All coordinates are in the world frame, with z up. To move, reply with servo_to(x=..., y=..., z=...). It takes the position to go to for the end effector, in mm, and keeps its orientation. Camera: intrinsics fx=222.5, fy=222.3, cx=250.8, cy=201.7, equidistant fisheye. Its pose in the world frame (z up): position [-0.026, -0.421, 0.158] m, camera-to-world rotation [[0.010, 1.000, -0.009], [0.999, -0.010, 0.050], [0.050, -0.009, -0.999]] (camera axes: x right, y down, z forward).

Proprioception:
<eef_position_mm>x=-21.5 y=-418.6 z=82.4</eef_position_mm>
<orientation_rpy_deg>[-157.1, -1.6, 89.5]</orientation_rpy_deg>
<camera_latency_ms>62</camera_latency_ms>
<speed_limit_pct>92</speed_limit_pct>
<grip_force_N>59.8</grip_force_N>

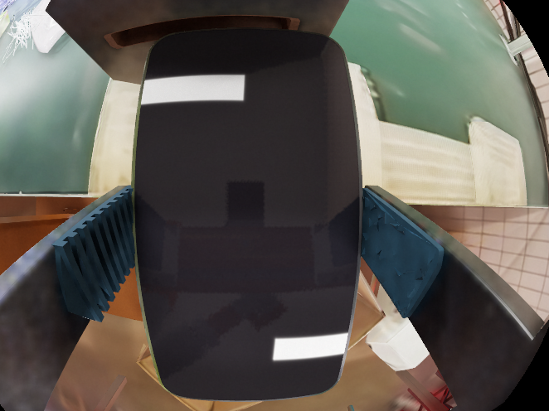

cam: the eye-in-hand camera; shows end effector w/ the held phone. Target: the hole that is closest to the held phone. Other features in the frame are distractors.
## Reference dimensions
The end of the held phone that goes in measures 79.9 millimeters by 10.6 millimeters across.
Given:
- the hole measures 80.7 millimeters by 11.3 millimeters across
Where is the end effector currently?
x=-21.5 y=-418.6 z=82.4
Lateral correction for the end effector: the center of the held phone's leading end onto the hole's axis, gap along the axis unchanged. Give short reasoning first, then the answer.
Now at x=-21.5 y=-418.6 z=82.4
Move by x=0.0 y=-21.9 z=-0.8
x: -21.5 + 0.0 = -21.5
y: -418.6 - 21.9 = -440.5
z: 82.4 - 0.8 = 81.6
Final answer: servo_to(x=-21.5, y=-440.5, z=81.6)
